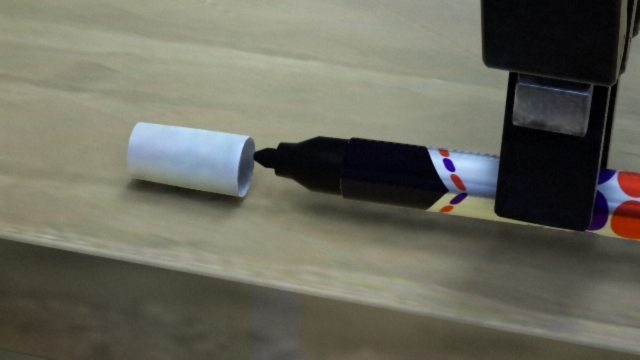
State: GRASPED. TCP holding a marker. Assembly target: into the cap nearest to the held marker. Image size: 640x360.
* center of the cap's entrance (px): (246, 166)
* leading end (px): (253, 155)
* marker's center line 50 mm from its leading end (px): (461, 183)
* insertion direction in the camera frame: [-0.97, -0.15, 0.22]
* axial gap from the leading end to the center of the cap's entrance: 1 mm
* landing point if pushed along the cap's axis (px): (249, 155)

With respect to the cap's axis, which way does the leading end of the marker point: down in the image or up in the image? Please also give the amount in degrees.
down, 1°

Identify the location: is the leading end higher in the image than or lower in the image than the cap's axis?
higher

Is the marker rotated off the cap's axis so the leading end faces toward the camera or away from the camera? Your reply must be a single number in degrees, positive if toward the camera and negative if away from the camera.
-1
